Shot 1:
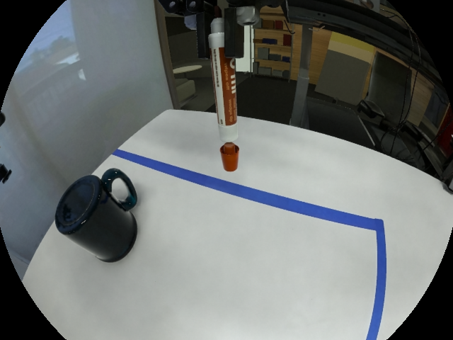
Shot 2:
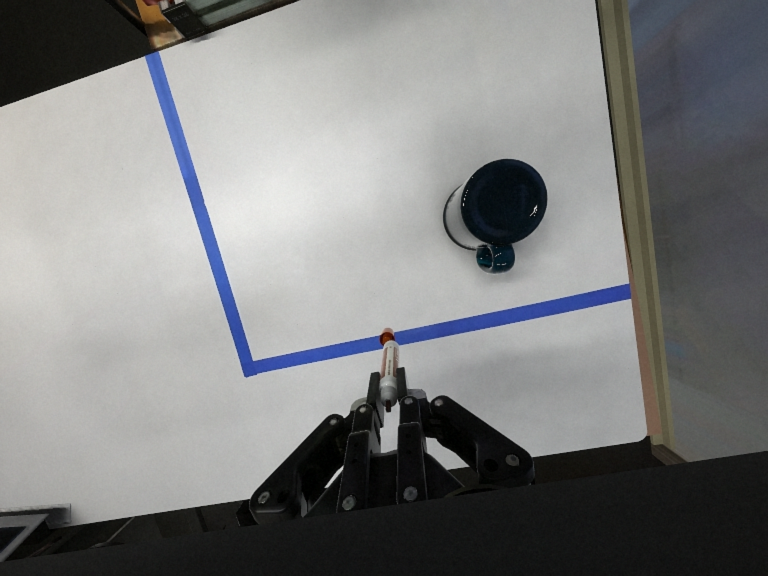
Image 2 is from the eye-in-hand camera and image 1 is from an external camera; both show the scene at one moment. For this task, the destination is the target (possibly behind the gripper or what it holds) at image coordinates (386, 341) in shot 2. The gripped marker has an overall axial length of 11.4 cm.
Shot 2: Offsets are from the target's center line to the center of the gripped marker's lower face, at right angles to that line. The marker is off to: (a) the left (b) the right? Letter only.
b
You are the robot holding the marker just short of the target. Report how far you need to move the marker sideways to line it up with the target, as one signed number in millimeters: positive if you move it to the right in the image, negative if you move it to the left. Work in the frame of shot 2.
-6.0 mm
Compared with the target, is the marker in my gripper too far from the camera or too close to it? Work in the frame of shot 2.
It's too far from the camera.
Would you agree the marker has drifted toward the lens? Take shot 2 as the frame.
No
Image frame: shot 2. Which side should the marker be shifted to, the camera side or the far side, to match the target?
The camera side, 6.0 mm.
